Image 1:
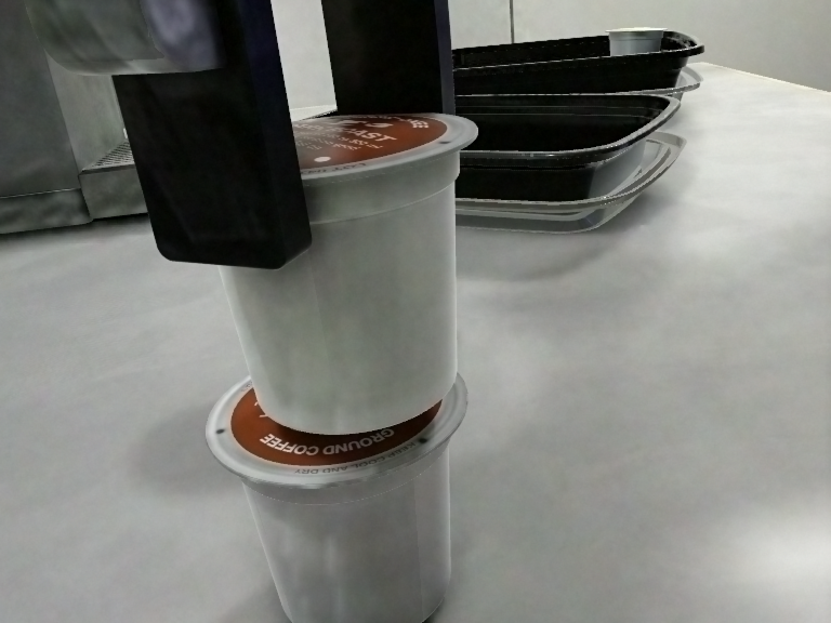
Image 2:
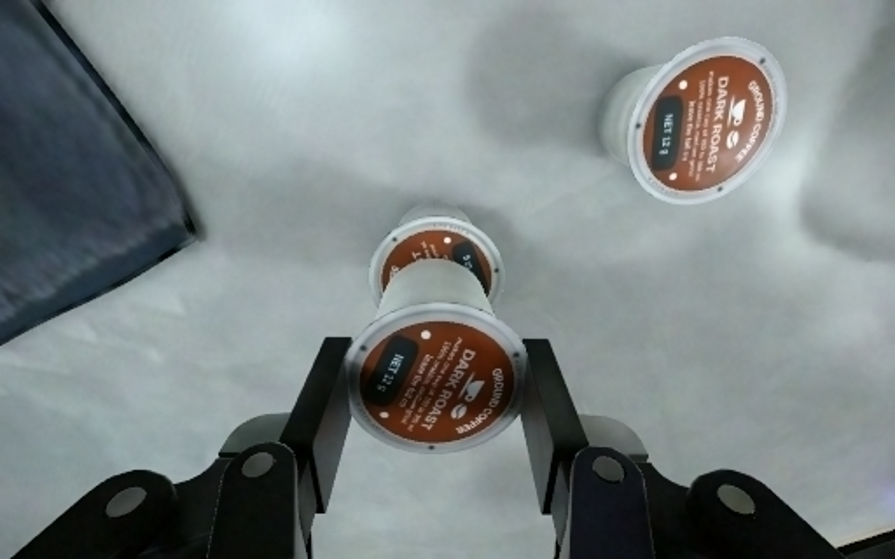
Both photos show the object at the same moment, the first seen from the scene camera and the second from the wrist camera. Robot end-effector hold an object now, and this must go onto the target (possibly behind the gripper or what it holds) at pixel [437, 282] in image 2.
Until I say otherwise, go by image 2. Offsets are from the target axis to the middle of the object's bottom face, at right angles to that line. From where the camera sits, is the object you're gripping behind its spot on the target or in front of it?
Behind

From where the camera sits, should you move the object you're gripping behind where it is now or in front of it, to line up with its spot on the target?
In front

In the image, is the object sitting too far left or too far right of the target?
Left

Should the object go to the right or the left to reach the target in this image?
The right

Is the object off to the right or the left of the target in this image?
The left
